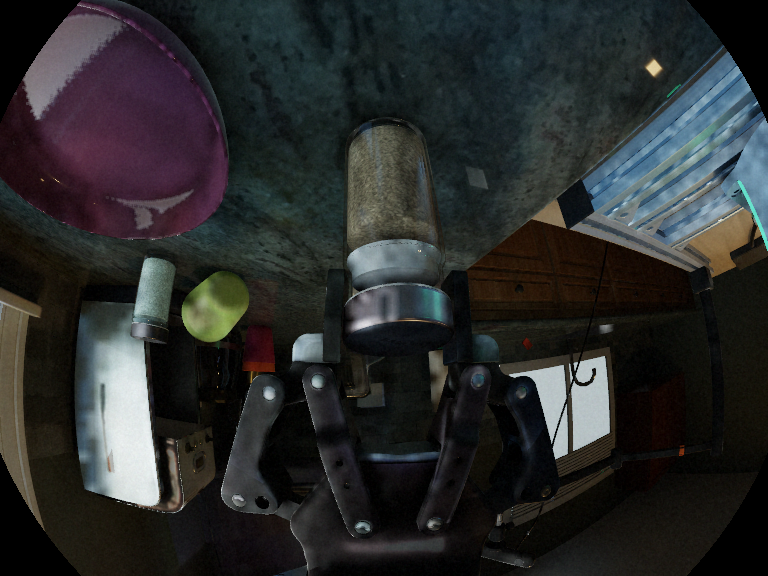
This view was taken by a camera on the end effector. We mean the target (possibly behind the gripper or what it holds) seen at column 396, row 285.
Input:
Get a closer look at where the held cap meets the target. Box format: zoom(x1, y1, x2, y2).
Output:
zoom(320, 210, 520, 410)
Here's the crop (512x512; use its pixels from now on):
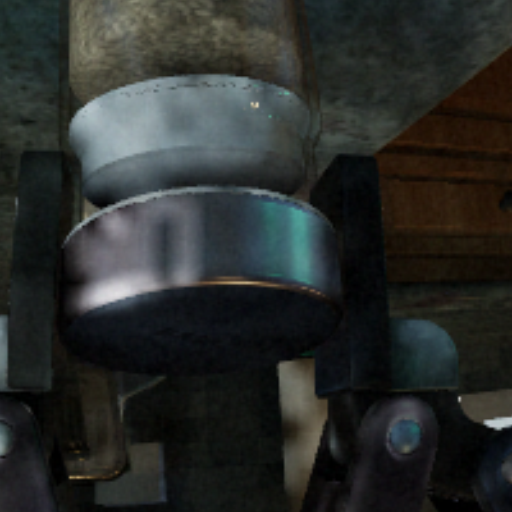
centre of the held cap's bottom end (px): (198, 254)
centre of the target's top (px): (194, 194)
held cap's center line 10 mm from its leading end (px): (203, 311)
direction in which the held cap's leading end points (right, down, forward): [-0.05, -0.87, 0.50]
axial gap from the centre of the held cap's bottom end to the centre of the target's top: 9.3 mm
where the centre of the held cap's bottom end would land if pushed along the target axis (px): (195, 200)
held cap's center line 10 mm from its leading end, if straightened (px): (202, 315)
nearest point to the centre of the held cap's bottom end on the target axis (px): (198, 249)
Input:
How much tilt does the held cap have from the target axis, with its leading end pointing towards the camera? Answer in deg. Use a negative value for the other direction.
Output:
-12
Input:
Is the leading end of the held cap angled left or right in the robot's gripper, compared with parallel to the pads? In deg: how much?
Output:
left, 3 degrees
